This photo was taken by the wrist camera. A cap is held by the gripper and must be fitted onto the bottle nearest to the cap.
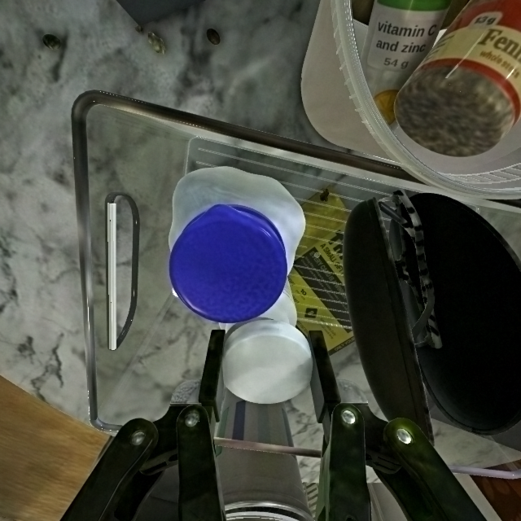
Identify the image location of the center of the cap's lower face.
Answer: [266, 355]
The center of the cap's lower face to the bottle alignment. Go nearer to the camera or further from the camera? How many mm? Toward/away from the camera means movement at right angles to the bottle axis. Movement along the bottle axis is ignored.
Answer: further, 3.5 mm
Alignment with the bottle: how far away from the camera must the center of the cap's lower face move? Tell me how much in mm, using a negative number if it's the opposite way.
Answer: 3.5
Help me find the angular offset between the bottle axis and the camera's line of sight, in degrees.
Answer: 42°
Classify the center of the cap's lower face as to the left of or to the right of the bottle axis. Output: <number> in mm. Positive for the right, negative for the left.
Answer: 4.4
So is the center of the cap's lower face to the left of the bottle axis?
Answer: no
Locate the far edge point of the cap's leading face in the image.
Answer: [267, 386]
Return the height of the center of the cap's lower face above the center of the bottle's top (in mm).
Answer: 11.2 mm
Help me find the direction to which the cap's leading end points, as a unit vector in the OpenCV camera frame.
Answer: [-0.01, -0.40, 0.92]
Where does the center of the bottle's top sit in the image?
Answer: [258, 345]
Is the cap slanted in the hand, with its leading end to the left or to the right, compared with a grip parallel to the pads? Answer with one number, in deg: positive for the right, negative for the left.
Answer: 0
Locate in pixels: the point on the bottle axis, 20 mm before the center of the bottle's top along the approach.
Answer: [258, 373]
